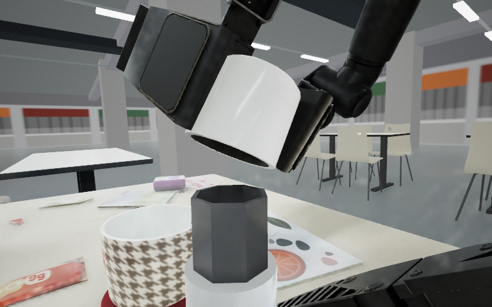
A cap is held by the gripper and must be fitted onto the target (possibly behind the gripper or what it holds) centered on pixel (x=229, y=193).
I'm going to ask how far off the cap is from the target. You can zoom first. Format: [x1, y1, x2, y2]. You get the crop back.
[130, 40, 320, 230]
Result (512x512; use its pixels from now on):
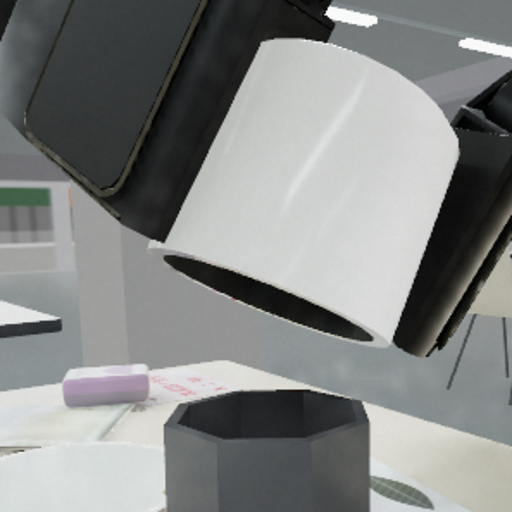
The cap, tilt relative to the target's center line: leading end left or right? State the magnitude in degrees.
Left, 22.5°
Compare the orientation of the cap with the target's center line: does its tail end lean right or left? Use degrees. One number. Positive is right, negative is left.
22.5
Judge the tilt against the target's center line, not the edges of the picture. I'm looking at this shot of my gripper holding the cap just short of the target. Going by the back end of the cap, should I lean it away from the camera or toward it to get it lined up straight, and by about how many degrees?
Toward the camera, 12.5°
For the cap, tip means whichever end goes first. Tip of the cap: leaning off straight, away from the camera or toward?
Toward
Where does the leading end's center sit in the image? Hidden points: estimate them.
(268, 301)
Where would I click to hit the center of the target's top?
(268, 412)
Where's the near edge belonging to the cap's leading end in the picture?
(281, 286)
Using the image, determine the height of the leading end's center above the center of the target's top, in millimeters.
13 mm
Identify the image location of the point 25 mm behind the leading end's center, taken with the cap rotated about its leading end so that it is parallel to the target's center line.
(264, 83)
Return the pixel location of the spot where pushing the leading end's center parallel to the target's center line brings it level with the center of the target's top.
(270, 411)
